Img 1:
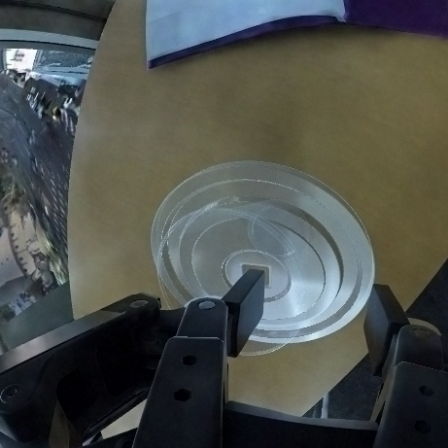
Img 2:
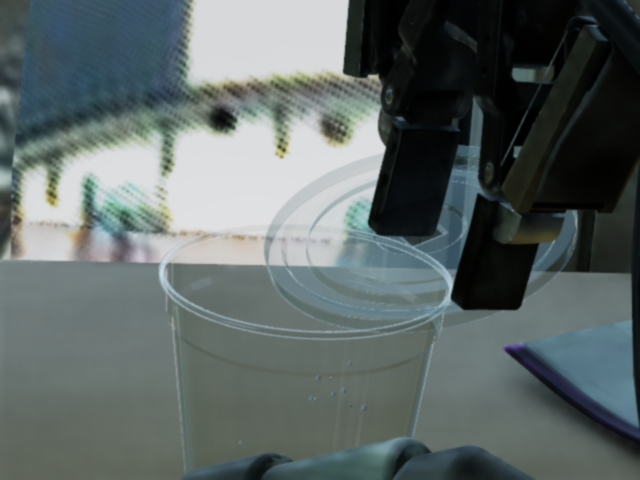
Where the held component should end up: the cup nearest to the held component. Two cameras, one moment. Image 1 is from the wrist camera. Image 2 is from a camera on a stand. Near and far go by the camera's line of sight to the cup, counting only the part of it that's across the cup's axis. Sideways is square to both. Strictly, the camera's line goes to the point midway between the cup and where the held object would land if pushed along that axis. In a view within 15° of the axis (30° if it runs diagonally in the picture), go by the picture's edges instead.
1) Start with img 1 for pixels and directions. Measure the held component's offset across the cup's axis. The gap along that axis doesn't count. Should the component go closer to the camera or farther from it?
Farther
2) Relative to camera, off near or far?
Near
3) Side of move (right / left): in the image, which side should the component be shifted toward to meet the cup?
Left
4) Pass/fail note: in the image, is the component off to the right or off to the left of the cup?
Off to the right
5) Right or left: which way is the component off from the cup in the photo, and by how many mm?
Right, 6.1 mm
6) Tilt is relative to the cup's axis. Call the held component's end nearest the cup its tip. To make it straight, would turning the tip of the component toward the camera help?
No
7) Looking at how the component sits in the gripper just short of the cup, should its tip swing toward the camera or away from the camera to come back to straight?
Its tip should swing 10° away from the camera.
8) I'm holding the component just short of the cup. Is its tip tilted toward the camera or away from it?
Toward the camera.
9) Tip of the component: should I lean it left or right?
Right.
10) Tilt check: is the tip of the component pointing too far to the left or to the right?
left
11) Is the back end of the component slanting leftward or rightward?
It slants rightward.
